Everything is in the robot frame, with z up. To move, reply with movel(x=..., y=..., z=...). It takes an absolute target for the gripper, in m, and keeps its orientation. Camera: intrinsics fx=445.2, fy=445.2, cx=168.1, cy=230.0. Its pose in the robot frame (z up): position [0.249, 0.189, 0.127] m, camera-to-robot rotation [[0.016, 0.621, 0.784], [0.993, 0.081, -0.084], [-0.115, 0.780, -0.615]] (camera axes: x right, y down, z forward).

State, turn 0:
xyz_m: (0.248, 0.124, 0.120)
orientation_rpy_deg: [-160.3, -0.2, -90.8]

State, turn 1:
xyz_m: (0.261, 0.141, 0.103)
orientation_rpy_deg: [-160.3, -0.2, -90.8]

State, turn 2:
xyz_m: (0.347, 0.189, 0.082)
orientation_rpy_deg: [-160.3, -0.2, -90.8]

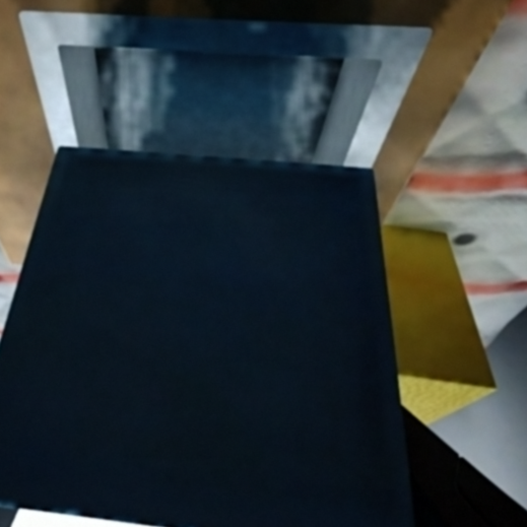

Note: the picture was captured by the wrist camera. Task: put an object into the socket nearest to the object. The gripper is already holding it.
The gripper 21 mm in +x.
movel(x=0.368, y=0.189, z=0.082)
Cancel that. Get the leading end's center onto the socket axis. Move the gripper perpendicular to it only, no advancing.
movel(x=0.335, y=0.188, z=0.082)
